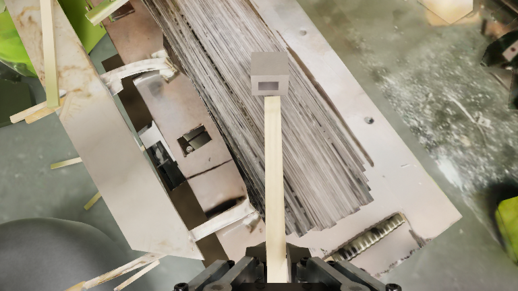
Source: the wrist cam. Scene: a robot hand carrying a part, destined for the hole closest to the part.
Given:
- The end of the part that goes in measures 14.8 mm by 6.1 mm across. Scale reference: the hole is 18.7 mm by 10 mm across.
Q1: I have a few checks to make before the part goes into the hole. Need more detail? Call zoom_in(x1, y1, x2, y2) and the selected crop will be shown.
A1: zoom_in(220, 50, 320, 150)
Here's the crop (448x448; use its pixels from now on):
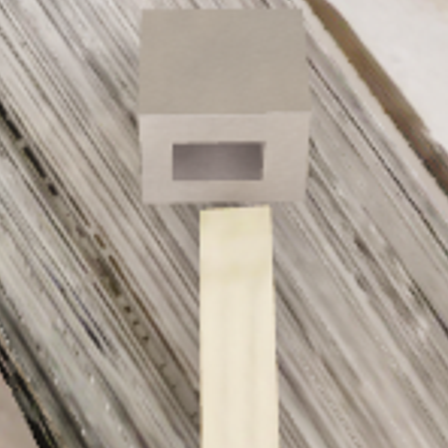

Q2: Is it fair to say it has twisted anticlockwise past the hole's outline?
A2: Yes

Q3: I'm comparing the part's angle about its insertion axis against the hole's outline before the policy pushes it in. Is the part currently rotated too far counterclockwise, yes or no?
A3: Yes.

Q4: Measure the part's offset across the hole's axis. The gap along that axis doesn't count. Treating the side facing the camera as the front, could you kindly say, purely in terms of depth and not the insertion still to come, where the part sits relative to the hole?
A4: Behind it

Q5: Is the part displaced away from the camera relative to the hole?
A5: Yes

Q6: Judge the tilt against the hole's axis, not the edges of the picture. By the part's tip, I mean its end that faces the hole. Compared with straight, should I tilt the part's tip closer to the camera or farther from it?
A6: Farther from the camera.

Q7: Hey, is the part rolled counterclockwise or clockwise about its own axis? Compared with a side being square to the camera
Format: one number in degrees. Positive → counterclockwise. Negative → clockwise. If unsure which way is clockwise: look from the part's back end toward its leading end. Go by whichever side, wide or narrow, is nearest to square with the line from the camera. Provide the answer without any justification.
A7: 5
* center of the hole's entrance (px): (217, 161)
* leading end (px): (235, 215)
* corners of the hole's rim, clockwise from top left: (170, 142), (265, 141), (263, 180), (171, 181)
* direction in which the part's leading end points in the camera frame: [0.00, -0.90, 0.43]
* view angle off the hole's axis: 41 degrees
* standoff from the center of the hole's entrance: 2.9 mm
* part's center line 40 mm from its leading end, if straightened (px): (240, 362)
